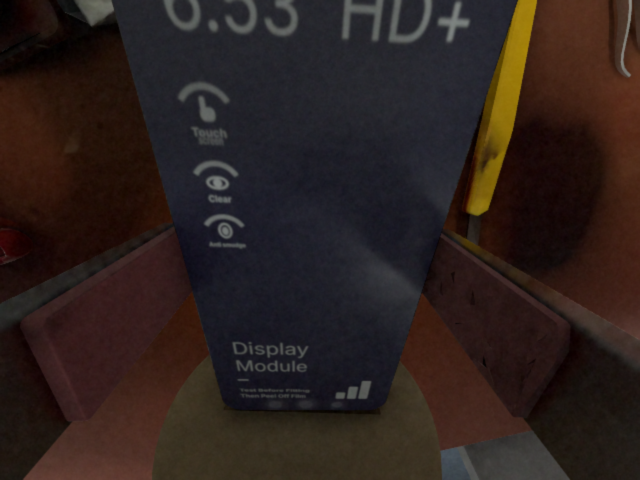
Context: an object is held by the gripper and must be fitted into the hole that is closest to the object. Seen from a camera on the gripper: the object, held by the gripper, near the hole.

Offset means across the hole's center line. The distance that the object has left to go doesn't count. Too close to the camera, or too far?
Too close.
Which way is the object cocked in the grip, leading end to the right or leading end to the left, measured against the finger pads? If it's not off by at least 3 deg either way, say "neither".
neither
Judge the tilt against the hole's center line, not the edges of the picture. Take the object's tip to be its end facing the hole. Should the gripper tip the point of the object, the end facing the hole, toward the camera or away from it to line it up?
Toward the camera
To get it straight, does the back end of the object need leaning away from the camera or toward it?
Away from the camera
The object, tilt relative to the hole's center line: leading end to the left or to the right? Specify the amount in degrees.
1 deg right
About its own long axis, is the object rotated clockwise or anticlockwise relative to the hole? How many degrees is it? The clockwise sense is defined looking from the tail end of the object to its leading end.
1 deg anticlockwise
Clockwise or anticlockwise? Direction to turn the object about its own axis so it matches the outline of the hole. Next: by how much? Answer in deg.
1 deg clockwise
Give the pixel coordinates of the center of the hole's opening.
(303, 403)
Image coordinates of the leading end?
(305, 402)
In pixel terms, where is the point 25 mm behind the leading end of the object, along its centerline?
(306, 371)
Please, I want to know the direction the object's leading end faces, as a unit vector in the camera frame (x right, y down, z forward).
[-0.05, 0.86, 0.50]
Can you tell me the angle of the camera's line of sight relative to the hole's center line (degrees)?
33
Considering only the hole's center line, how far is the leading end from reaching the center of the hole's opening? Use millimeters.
4 mm
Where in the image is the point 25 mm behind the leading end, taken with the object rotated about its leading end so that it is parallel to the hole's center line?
(307, 365)
